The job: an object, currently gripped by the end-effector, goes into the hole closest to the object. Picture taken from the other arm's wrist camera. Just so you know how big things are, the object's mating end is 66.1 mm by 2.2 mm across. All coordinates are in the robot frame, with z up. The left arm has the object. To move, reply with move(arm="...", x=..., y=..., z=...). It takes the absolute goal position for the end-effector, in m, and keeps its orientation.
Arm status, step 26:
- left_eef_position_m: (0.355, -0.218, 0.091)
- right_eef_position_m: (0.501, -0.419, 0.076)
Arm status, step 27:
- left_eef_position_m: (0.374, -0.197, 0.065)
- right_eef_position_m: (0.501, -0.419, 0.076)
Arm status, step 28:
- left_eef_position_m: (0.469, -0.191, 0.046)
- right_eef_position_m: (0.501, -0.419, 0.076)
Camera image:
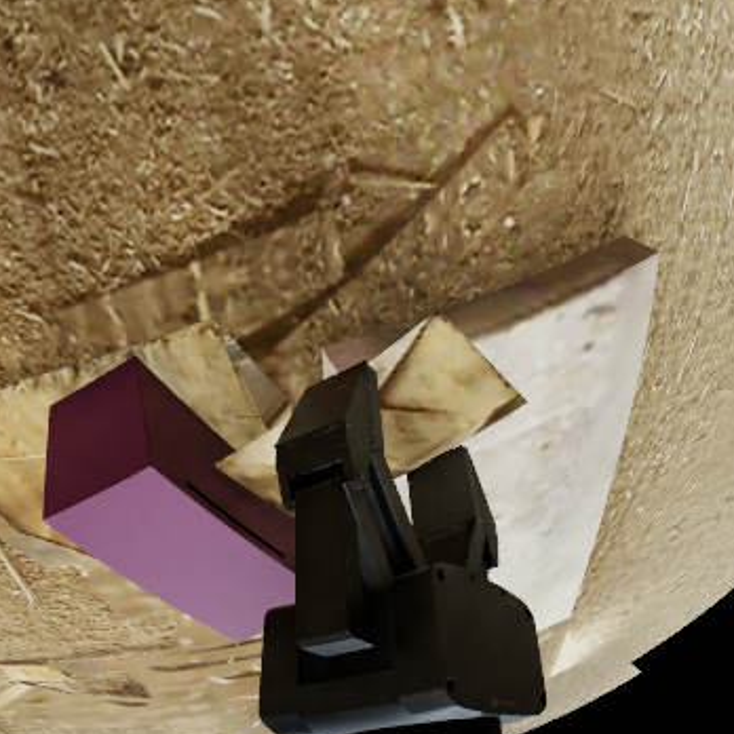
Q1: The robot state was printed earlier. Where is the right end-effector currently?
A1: (0.501, -0.419, 0.076)
